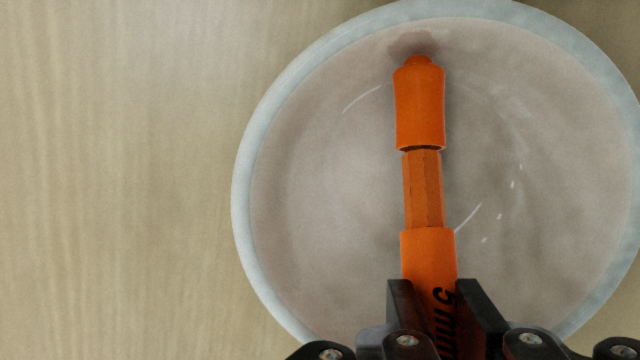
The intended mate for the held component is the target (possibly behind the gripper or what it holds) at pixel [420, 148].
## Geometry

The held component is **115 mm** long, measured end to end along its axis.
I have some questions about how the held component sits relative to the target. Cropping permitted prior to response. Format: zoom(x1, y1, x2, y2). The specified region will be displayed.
zoom(330, 70, 530, 270)
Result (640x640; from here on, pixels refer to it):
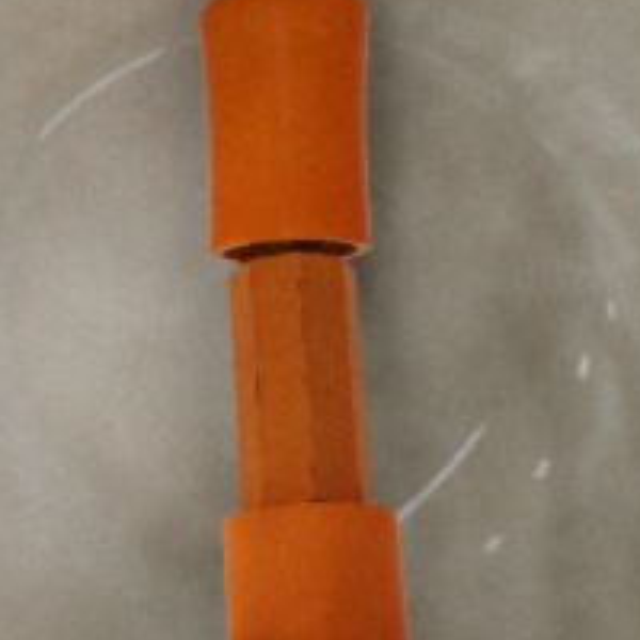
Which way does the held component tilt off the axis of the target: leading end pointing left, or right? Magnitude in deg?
2° left
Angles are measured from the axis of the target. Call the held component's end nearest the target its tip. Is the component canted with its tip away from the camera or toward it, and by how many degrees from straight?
Tip away from the camera, 10°
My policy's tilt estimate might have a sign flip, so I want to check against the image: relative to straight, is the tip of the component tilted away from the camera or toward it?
The tip is tilted away from the camera.
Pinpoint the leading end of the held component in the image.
x=291, y=273
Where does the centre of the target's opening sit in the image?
x=289, y=251
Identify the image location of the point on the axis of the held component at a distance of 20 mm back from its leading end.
x=304, y=453
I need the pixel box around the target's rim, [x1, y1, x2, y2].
[221, 240, 358, 263]
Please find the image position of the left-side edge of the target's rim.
x=220, y=254
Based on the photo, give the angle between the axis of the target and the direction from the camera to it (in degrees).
80
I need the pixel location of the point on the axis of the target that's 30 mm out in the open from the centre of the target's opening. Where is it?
x=297, y=525
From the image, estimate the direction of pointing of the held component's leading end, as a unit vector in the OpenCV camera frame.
[-0.01, -0.96, 0.29]
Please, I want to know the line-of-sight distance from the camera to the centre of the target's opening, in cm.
18.6 cm
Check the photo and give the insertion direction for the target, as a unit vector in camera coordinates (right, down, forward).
[-0.01, -0.99, 0.11]
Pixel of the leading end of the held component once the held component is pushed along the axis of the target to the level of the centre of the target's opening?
x=290, y=247
